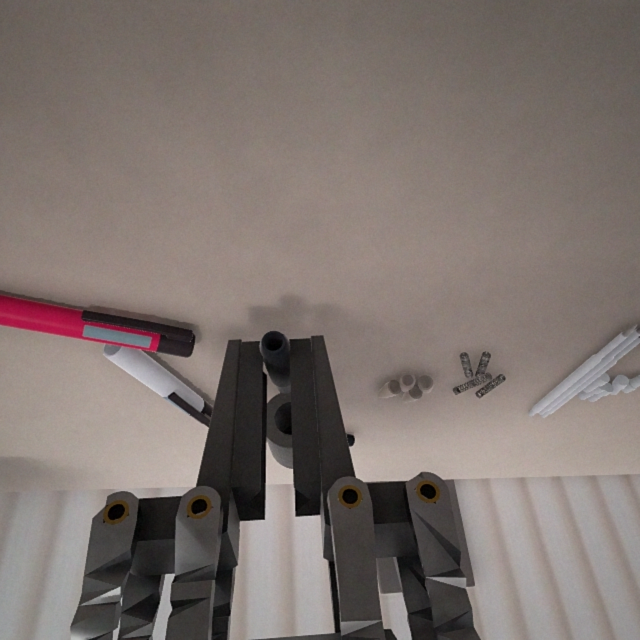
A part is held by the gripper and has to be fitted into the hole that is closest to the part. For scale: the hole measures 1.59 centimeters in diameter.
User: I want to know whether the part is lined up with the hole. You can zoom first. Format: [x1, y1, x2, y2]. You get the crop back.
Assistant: [210, 310, 390, 490]
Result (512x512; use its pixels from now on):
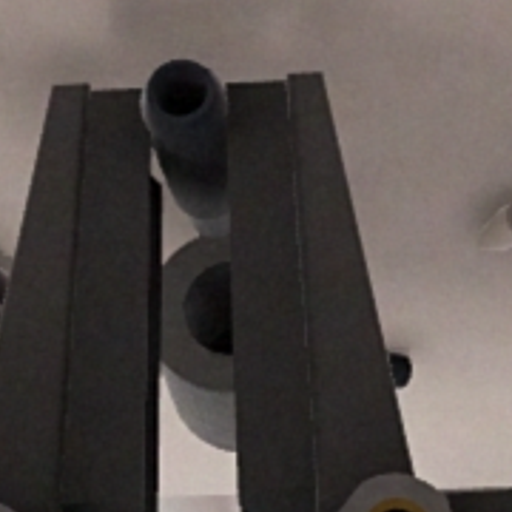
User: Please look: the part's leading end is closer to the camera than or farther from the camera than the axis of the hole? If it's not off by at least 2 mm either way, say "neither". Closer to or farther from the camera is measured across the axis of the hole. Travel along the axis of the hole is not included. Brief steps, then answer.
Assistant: Leading end at [215, 212], hole at [232, 306]
Gap along the axis ≈ 21.7 mm
Pushed straight in, it lands at [227, 268]
Its miss has a component of 38.2 px farther from the camera
Scale that way ≈ 5.72 px/mm
Offset = 38.2 / 5.72 = 6.7 mm
Answer: farther
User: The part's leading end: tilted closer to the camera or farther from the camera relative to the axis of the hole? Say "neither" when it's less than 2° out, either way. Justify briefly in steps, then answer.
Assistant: If it were straight, the part would be seen about 26° from end-on
It's seen about 17° from end-on
Its rear end leans 26 - 17 = 9° closer to the camera, so its leading end points farther from the camera
Answer: farther
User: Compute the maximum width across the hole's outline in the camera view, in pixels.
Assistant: 99 px
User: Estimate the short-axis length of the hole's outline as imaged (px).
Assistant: 92 px
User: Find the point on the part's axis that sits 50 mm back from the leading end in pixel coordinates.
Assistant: [181, 92]
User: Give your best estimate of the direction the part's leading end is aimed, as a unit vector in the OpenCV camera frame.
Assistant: [0.01, 0.41, 0.91]
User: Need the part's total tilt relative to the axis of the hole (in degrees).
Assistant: 9°
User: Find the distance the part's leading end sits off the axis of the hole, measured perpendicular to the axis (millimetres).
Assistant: 6.7 mm
